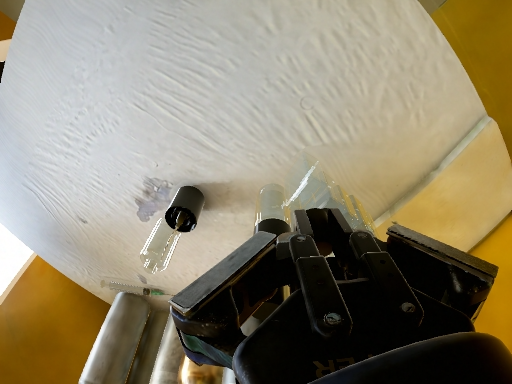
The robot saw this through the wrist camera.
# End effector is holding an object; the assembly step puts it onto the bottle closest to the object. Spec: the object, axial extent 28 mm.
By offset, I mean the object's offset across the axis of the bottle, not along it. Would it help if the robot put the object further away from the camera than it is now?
Yes
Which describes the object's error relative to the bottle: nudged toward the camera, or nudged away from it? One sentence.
It's nudged toward the camera.
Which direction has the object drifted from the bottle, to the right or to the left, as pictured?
It has drifted to the right.
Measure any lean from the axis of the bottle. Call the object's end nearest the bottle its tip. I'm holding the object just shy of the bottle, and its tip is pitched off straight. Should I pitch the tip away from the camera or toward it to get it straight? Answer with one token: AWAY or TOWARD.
AWAY
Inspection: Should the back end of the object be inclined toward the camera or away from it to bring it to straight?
The back end should be inclined 12° toward the camera.
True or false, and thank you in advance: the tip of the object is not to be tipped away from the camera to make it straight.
False
